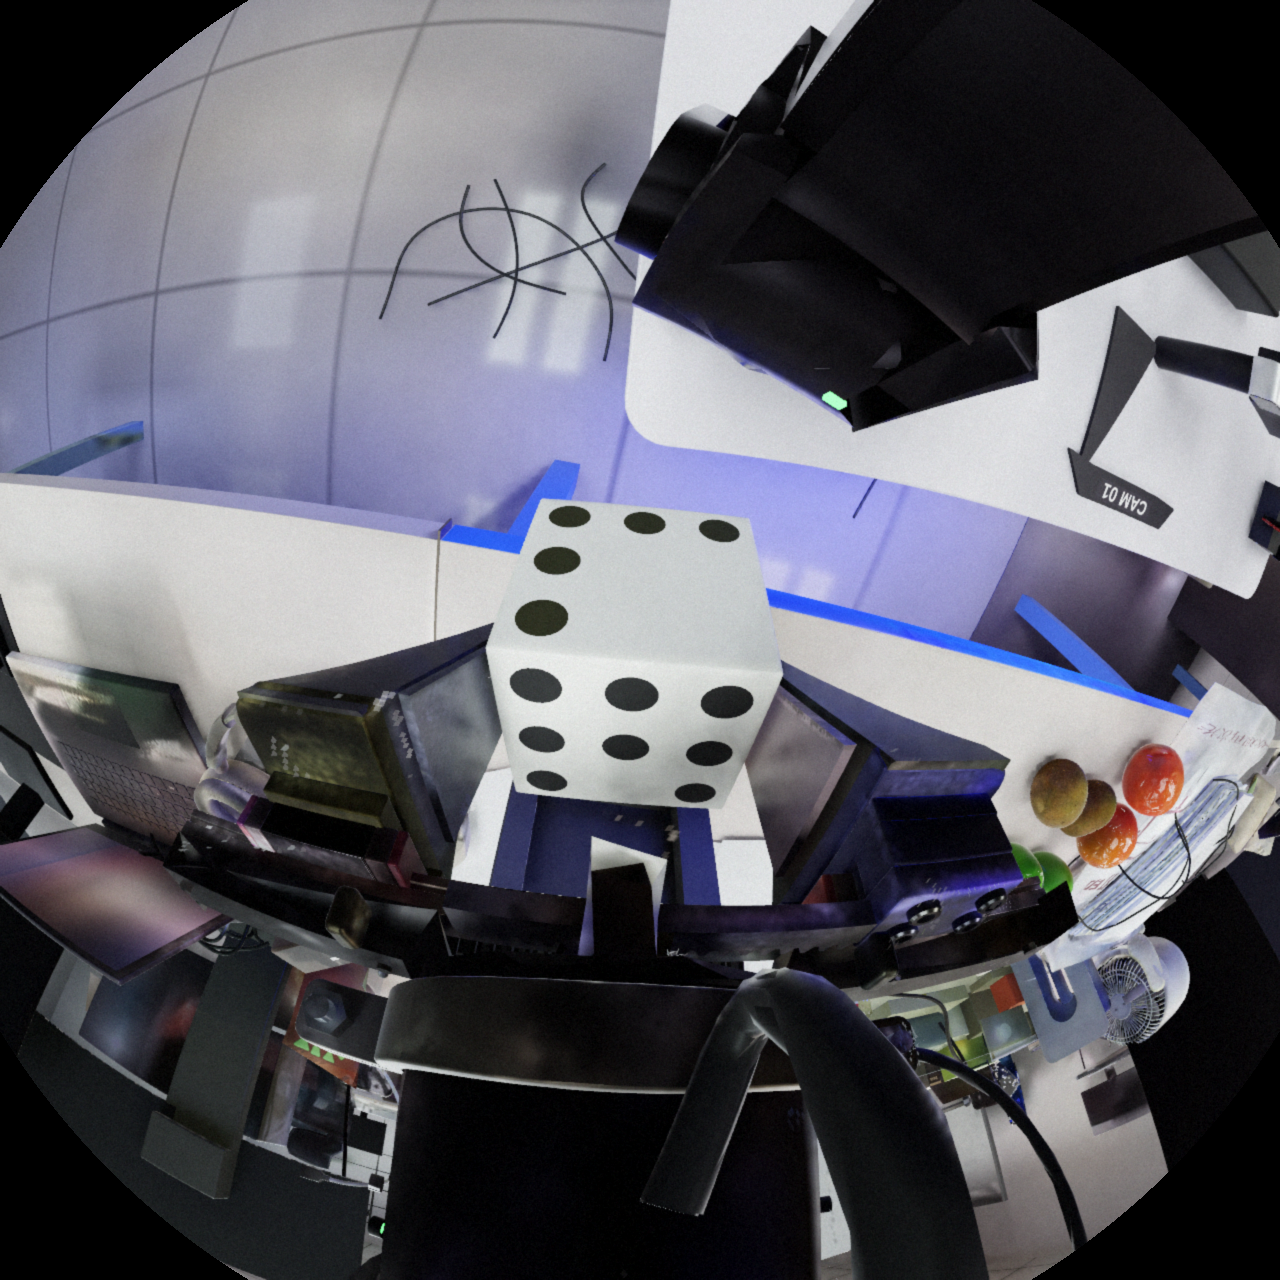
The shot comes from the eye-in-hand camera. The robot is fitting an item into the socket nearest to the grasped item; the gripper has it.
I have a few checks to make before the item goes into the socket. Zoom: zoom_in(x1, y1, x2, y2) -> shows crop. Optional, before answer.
zoom_in(180, 350, 910, 1080)
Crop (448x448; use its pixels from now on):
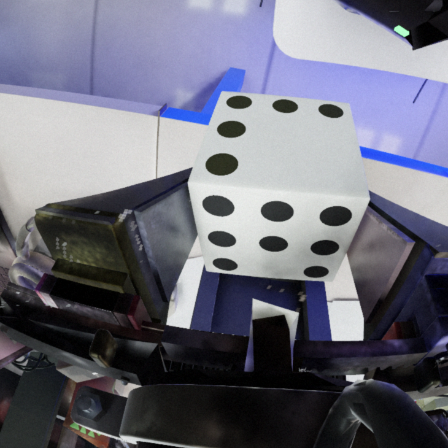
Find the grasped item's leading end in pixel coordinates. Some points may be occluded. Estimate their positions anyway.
[273, 227]
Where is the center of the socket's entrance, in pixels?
[262, 303]
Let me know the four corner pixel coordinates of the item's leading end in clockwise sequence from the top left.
[225, 181], [327, 190], [333, 282], [205, 272]
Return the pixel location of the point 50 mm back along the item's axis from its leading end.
[281, 150]
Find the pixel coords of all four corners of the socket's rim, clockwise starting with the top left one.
[221, 262], [304, 275], [310, 348], [208, 336]
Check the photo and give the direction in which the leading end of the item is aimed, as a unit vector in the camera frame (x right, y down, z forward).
[-0.08, 0.71, 0.70]
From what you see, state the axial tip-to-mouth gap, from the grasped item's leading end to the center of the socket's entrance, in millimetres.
76 mm
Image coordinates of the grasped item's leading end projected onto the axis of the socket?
[288, 219]
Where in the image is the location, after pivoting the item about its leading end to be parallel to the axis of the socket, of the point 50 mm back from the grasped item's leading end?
[298, 136]
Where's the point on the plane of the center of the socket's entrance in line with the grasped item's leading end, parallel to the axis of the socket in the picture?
[249, 312]
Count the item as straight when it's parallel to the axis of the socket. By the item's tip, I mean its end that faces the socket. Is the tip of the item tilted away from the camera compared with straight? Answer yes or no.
yes
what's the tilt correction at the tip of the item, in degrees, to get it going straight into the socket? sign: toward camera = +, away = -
+15°
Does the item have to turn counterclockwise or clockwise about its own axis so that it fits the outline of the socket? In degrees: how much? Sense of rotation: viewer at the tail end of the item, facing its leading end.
Counterclockwise, 1°
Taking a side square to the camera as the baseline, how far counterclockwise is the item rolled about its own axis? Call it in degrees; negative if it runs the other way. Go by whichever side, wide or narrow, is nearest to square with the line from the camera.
+1
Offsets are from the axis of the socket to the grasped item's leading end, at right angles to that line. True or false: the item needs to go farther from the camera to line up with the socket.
True
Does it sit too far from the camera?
No.
